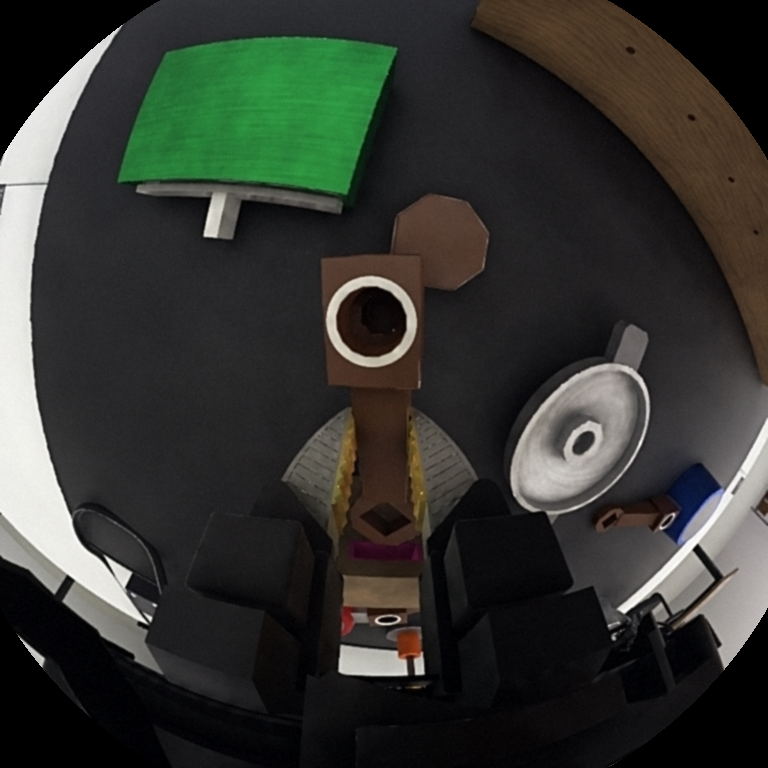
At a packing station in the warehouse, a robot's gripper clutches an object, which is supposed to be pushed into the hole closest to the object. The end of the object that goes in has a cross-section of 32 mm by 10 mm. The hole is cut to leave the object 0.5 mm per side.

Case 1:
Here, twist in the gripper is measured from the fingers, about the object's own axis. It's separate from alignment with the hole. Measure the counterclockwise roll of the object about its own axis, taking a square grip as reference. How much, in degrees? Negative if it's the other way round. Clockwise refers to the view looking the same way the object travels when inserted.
-9
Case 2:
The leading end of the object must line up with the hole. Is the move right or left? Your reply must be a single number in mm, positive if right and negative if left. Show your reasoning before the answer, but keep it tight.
Leading end at [387, 537], hole at [386, 551]
Gap along the axis ≈ 11.9 mm
Pushed straight in, it lands at [384, 551]
Its miss has a component of 1.4 px left
Scale that way ≈ 1.93 px/mm
Offset = 1.4 / 1.93 = 0.7 mm
Answer: 0.7
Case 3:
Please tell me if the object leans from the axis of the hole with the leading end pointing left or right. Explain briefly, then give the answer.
Leading end at [387, 537]
50 mm back along its center line: [386, 454]
If it were straight, that would be at [401, 457]
The difference has a component of 15.5 px left
At about 2.51 px/mm, that's 15.5 / 2.51 = 6.2 mm
Its tail end leans asin(6.2 / 50) = 7° that way, so its leading end points right
Answer: right
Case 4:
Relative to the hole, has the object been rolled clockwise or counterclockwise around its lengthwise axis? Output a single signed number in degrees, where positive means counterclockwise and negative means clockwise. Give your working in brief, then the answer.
Across its leading end, its midline runs from [373, 536] to [400, 538]
Matched to the hole, that would run from [373, 537] to [400, 536]
So it's rolled about 11° clockwise
Answer: -11
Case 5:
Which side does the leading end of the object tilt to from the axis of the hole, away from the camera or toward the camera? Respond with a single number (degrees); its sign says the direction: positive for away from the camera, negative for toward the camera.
-1
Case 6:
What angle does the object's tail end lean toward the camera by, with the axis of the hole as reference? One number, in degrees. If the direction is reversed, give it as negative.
-1
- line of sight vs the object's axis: 42 degrees
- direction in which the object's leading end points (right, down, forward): [0.01, 0.94, 0.34]
